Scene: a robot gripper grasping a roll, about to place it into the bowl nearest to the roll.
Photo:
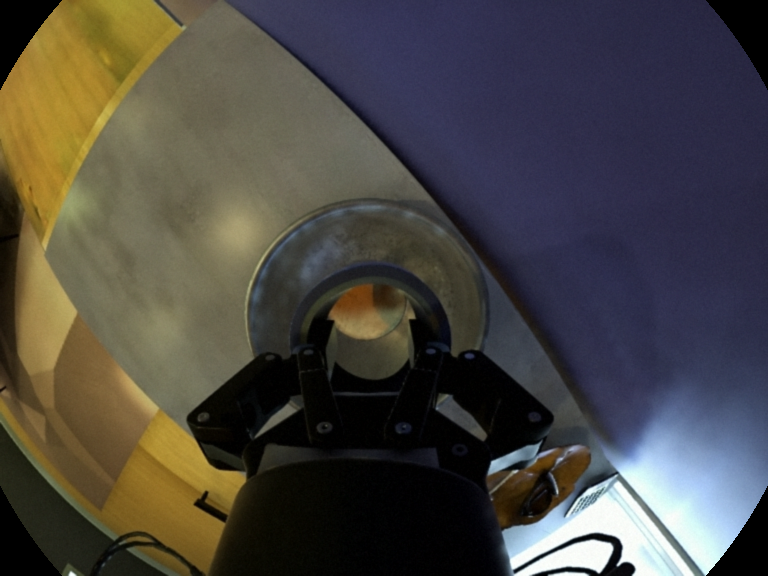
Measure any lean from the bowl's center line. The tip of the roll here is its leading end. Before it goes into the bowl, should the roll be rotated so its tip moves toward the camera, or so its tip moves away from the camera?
It should be rotated so its tip moves toward the camera.
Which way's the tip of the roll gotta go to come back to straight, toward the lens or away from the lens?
Toward
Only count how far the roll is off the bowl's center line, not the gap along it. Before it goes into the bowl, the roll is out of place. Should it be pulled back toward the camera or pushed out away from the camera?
Pushed out
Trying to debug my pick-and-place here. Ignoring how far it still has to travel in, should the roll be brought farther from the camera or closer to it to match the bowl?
Farther
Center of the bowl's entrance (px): (370,331)
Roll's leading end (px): (371,336)
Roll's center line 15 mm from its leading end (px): (372,344)
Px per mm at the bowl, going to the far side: 1.2
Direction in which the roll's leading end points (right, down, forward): [-0.08, -0.16, 0.98]
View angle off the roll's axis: 19°
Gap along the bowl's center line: 33.6 mm
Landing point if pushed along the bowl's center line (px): (369,319)
